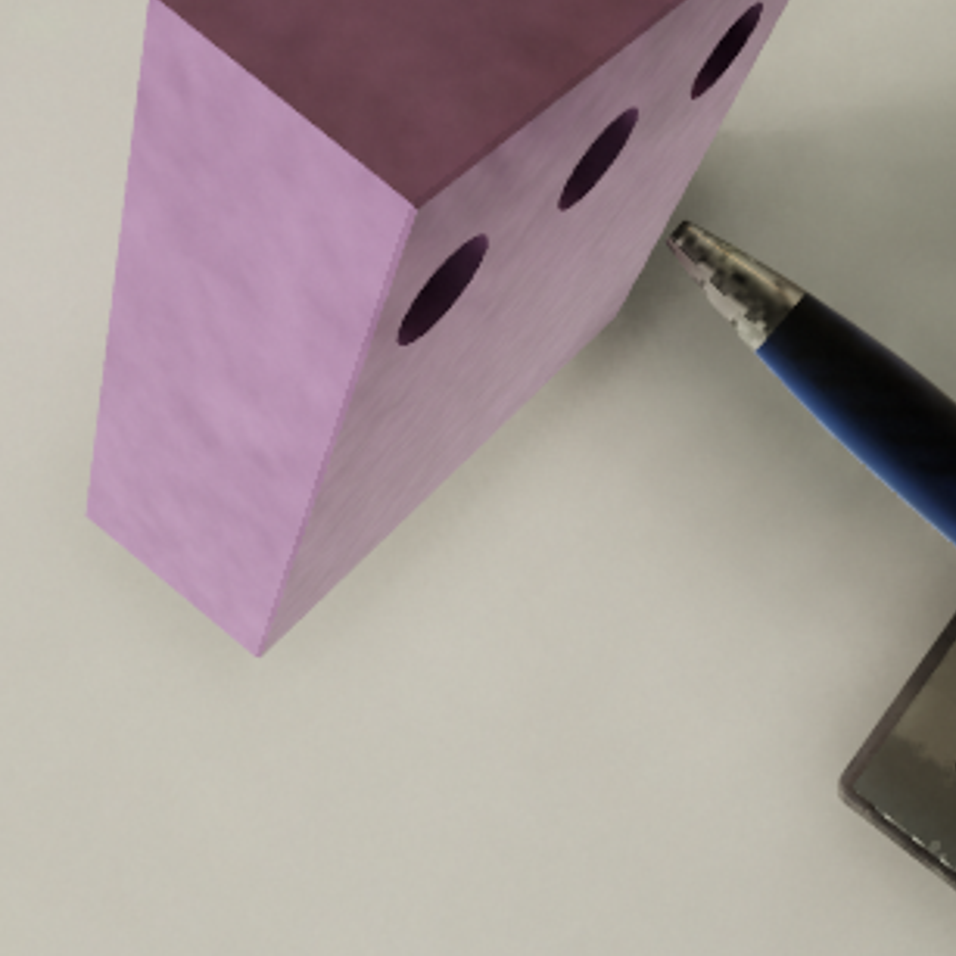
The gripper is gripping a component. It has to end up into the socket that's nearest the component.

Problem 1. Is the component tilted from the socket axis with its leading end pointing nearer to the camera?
Yes
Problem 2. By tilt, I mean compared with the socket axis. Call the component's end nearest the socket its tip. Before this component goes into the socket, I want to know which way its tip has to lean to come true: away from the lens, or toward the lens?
Away from the lens
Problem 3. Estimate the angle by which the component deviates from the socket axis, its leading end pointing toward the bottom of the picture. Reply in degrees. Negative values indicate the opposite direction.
-2
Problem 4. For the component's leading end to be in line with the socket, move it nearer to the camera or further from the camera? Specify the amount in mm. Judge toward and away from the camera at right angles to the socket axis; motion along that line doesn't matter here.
Further, 1.8 mm
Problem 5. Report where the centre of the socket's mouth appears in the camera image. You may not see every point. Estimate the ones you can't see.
(598, 159)
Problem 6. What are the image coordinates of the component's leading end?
(675, 230)
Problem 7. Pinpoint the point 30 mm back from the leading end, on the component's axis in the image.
(891, 418)
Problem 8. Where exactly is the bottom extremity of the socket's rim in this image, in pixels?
(559, 210)
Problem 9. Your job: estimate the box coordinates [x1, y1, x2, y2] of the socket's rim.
[558, 107, 638, 210]
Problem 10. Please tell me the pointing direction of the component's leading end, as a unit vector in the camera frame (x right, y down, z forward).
[-0.76, -0.65, -0.06]
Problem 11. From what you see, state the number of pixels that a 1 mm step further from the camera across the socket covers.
2.1
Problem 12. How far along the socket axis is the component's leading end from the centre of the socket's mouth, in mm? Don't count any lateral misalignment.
11.4 mm
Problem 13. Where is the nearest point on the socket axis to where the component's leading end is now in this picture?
(682, 226)
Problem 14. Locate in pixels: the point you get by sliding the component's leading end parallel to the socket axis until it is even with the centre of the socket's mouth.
(590, 163)
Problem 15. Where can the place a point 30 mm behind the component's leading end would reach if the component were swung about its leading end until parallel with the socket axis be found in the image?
(900, 411)
